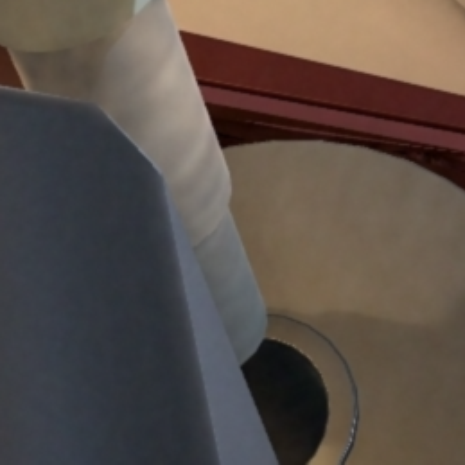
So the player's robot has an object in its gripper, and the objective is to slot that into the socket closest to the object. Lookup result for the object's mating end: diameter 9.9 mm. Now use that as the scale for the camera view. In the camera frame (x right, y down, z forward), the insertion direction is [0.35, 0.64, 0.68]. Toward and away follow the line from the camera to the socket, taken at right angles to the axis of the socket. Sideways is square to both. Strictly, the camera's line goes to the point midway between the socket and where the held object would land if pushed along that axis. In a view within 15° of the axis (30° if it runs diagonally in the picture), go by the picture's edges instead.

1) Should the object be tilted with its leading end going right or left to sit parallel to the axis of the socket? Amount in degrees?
Right, 6°

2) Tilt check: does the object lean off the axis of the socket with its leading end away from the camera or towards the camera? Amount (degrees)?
Towards, 3°

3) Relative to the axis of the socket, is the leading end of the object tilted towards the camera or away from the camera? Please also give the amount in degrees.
Towards, 3°

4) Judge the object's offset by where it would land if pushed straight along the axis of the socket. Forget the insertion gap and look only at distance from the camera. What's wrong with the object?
Too far from the camera.

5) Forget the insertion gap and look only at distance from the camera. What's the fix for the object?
Move it toward the camera.

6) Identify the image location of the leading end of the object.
[212, 332]

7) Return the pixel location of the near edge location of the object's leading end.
[239, 374]

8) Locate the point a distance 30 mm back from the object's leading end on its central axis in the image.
[121, 108]

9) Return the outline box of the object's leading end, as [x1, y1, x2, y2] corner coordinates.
[156, 283, 269, 383]

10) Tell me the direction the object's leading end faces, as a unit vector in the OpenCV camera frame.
[0.28, 0.72, 0.64]

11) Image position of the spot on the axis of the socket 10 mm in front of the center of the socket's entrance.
[211, 359]

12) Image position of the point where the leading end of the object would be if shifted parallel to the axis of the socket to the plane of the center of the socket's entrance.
[221, 345]
